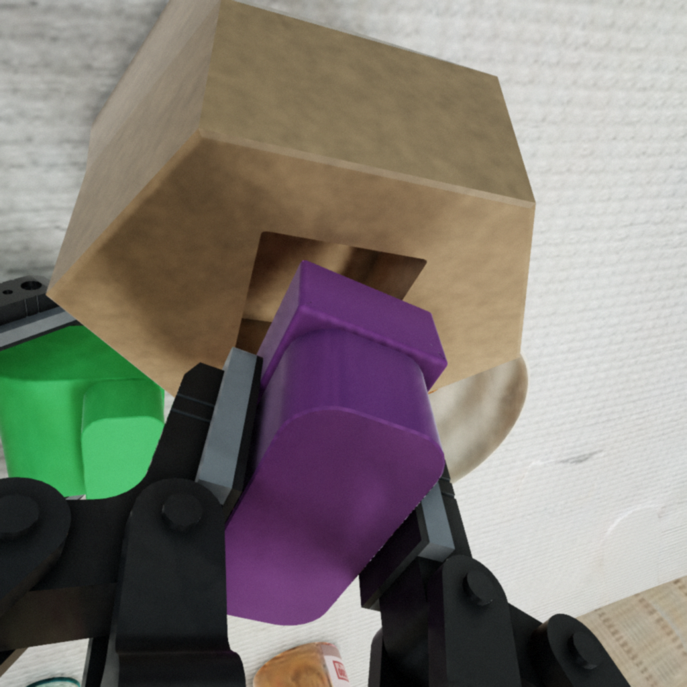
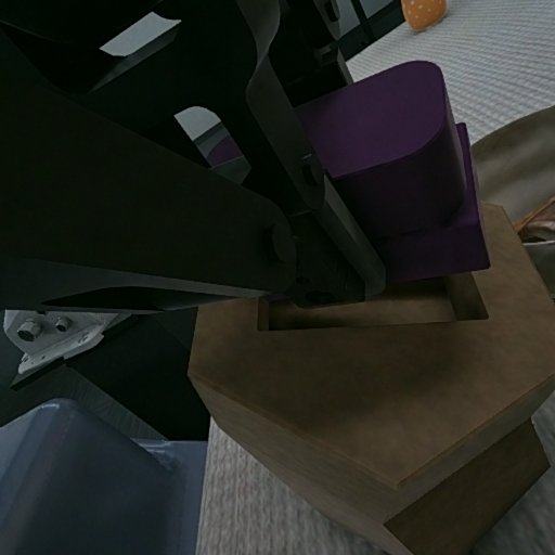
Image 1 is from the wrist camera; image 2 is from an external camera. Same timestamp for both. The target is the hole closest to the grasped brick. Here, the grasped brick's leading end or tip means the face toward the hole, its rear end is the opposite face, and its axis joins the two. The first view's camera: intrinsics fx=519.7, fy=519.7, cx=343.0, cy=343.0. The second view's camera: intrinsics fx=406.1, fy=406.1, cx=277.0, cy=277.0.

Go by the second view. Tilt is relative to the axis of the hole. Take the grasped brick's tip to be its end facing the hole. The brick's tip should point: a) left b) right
a

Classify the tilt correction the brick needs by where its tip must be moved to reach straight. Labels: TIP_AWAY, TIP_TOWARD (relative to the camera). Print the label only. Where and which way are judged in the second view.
TIP_TOWARD

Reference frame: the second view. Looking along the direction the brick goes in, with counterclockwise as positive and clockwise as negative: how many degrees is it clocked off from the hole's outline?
-10°

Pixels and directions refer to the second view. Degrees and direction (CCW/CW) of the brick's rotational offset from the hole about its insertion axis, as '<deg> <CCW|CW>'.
10 CW

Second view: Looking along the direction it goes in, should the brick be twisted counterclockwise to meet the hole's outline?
Yes.
